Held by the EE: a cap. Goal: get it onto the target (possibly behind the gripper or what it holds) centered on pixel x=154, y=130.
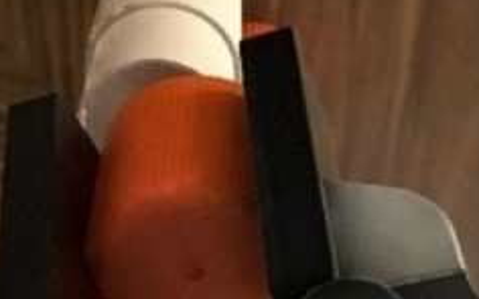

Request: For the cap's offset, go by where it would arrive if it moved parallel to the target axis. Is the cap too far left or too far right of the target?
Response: right

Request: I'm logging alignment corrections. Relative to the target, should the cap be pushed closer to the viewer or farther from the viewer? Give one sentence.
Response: It should be pushed farther from the viewer.

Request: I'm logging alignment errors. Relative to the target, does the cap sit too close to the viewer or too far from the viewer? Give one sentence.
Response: It sits too close to the viewer.

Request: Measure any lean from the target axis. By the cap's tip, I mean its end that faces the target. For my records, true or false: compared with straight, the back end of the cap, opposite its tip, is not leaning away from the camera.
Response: False

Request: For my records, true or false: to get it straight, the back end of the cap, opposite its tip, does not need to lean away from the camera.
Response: True
